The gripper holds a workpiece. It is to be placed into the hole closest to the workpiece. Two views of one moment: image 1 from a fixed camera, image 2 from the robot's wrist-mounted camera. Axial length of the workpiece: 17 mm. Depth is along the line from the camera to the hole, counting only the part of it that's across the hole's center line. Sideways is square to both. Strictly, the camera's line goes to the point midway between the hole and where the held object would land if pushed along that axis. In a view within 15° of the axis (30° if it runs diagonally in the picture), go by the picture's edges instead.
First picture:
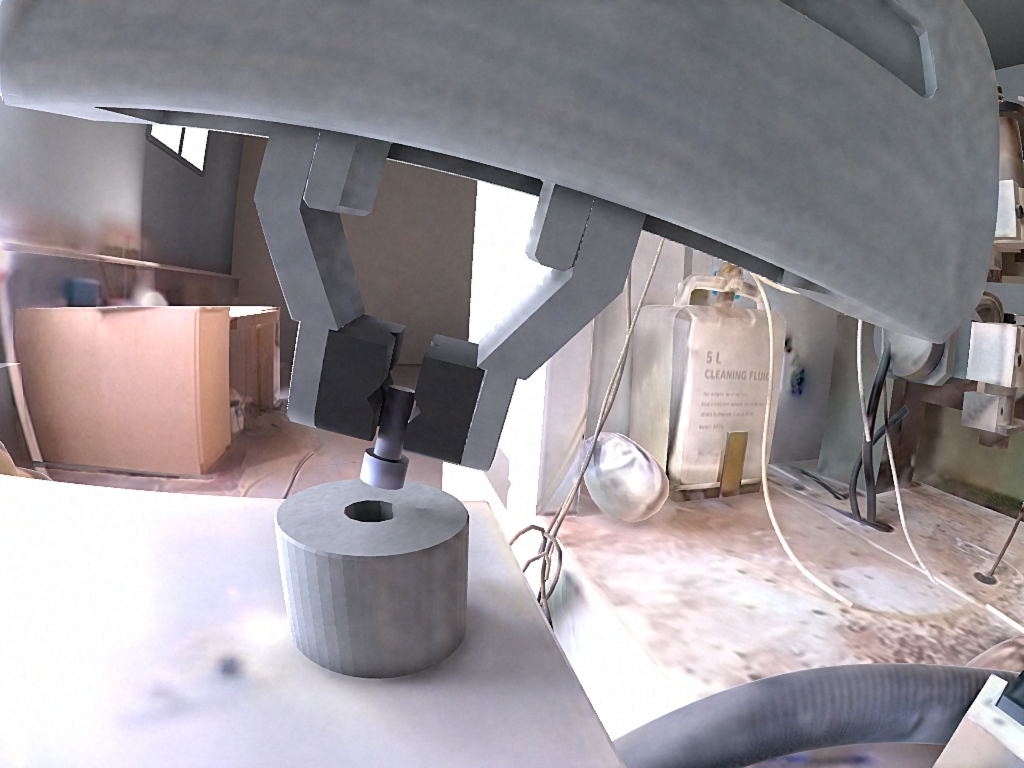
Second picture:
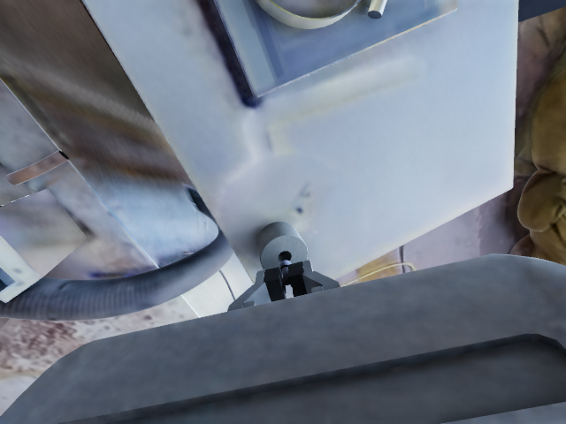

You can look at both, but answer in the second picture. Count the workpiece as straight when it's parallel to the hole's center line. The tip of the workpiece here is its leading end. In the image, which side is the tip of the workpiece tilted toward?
Right
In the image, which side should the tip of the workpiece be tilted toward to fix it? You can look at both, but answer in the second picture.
Left
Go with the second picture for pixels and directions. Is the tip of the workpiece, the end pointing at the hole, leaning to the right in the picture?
Yes
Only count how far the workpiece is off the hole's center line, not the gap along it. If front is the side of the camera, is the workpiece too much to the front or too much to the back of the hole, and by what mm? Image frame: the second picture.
Too much to the back, 3 mm.
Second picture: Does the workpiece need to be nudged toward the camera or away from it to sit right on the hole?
Toward it
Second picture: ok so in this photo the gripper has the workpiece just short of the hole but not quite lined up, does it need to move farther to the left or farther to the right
farther to the right
